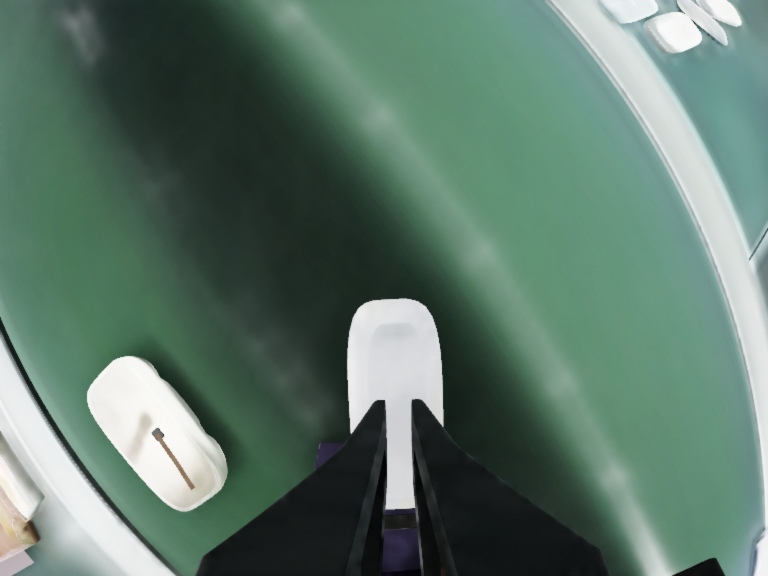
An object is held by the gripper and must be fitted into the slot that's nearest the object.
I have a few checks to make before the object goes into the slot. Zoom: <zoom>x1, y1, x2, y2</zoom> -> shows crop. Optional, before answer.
<zoom>210, 166, 620, 576</zoom>
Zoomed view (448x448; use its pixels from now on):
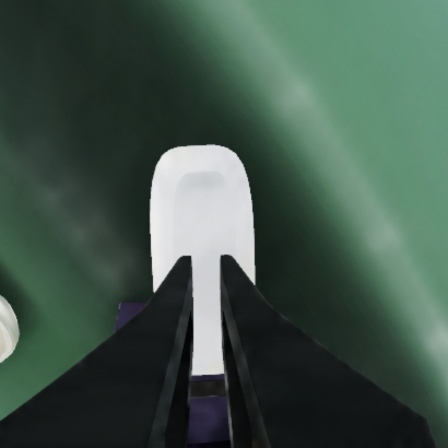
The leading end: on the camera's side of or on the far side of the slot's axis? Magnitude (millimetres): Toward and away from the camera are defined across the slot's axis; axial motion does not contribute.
3.0 mm to the far side
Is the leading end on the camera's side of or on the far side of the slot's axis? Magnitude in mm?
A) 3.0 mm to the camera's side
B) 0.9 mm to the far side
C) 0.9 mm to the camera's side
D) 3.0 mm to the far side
D
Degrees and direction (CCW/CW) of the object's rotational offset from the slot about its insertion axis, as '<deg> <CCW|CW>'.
5 CW
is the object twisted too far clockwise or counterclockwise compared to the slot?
clockwise
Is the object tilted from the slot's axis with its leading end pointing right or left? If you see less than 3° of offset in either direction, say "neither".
neither
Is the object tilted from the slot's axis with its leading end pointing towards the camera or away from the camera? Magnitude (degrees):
4° towards
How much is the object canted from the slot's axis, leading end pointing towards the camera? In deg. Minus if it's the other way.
4
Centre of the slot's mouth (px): [208, 388]
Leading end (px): [206, 373]
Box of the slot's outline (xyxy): [159, 378, 256, 397]
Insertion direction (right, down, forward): [0.03, 1.00, 0.03]
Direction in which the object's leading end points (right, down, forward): [0.03, 1.00, -0.05]
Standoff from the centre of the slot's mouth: 3.9 mm
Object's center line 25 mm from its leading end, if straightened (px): [205, 302]
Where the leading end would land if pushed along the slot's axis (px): [206, 383]
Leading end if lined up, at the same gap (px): [208, 378]
